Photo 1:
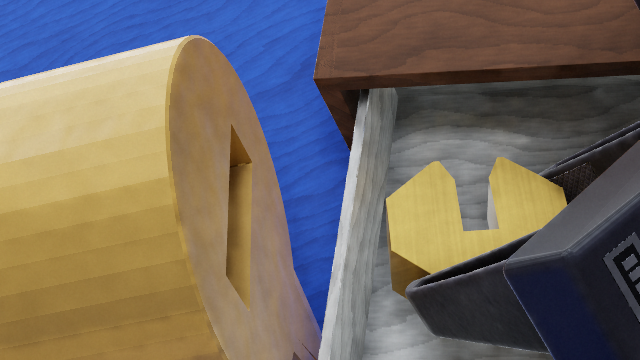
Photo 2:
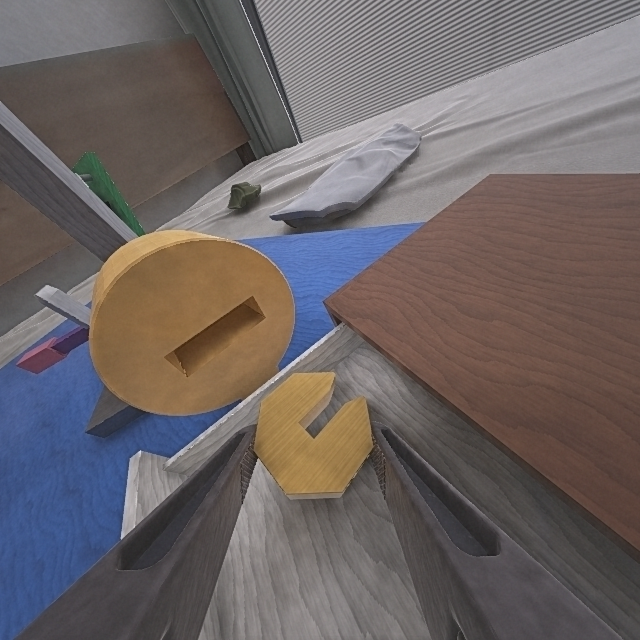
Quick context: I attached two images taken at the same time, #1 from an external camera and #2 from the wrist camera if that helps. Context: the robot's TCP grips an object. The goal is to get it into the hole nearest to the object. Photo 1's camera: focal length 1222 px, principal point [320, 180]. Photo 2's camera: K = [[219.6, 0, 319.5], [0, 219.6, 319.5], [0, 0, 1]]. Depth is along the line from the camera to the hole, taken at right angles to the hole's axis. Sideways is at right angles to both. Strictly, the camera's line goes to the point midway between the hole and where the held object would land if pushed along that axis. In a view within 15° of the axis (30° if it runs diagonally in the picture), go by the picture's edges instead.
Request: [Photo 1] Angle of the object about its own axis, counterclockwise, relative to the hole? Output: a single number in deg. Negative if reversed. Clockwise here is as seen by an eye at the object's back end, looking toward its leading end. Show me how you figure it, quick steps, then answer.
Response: Across its leading end, its midline runs from [388, 223] to [389, 264]
Matched to the hole, that would run from [388, 226] to [389, 261]
So it's rolled about 8° clockwise
=> -8
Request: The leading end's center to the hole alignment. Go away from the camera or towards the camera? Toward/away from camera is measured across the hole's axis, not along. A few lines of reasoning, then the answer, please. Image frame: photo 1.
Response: Photo 1: leading end at [388, 244], hole at [239, 214]
Photo 2: leading end at [280, 393], hole at [221, 334]
Let g be the gap along the axis, d the offset away from photo 1's camera, and s the offset downward in photo 1
s ≈ 14.2 mm
In photo 1 it looks 34.3 mm out along the axis: 0.96 g + 0.28 d - 0.01 s = 34.3
In photo 2 it looks 0.5 mm across the axis (right is positive): 0.57 d - 0.82 s = 0.5
Solving: g = 29.7 mm, d = 21.3 mm
=> Towards
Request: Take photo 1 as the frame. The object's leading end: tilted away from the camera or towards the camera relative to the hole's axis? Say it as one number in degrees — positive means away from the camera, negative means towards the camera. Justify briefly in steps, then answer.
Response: If it were straight, the object would be seen about 80° from end-on
It's seen about 92° from end-on
Its back end leans 92 - 80 = 12° away from the camera, so its leading end points towards the camera
=> -12
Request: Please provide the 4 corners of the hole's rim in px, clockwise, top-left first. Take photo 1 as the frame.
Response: [231, 123], [252, 162], [249, 312], [225, 275]
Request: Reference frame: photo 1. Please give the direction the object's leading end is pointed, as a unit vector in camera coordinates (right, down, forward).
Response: [-1.00, 0.07, 0.02]
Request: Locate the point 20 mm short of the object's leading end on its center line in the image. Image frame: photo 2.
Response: [310, 424]
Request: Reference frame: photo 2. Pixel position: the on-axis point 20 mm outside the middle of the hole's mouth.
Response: [239, 353]
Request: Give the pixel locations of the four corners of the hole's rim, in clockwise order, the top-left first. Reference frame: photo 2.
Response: [163, 357], [252, 295], [265, 317], [187, 377]
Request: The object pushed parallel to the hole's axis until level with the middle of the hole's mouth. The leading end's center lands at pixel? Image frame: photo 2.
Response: [250, 363]
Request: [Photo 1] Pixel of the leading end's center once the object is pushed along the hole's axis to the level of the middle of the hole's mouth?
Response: [275, 267]
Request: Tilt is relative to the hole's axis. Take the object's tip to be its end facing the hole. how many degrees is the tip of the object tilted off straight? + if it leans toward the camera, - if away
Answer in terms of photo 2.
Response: +14°
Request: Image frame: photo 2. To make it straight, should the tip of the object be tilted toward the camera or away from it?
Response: The tip should be tilted 14° away from the camera.
